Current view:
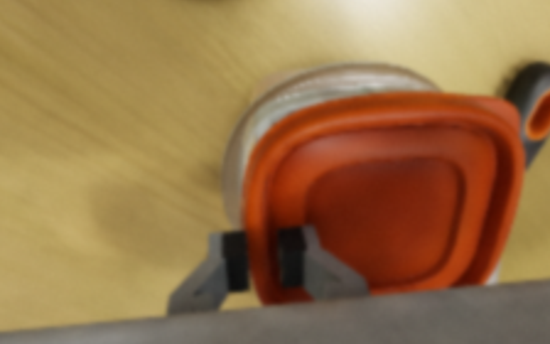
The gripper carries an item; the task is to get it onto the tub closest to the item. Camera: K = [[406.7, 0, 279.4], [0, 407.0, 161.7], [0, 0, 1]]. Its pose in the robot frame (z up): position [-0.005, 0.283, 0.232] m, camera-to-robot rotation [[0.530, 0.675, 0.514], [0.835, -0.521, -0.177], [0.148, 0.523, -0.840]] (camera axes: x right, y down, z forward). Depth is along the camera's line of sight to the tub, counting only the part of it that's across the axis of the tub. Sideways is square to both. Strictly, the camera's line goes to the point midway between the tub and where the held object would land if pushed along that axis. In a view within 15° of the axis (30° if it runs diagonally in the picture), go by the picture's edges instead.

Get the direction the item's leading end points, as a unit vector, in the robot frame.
[0.06, 0.00, -1.00]

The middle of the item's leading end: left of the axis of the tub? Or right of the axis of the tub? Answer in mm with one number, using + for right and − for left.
7.8

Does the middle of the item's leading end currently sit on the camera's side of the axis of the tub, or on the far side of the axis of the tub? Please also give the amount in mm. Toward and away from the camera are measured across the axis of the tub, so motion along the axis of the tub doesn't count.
5.2 mm to the camera's side

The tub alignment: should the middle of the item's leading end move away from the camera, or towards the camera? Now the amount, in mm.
5.2 mm away

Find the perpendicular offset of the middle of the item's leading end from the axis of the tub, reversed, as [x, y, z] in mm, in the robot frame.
[4.5, -8.2, 0.0]

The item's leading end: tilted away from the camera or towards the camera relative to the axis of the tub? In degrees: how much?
3.7 degrees away

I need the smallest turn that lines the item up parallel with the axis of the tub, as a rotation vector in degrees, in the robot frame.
[0, 4, 0]

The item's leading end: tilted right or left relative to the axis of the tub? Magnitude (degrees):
0.3 degrees right

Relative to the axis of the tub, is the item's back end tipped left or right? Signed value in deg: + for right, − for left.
-0.3

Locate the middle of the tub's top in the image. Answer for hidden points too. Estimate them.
[351, 196]

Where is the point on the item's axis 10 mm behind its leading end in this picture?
[388, 229]

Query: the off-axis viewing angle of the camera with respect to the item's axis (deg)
41.3

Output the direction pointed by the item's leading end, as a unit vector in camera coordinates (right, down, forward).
[-0.11, -0.48, 0.87]

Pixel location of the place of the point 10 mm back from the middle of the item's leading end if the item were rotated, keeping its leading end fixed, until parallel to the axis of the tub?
[389, 230]

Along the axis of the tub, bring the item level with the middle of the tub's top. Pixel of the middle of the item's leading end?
[361, 182]
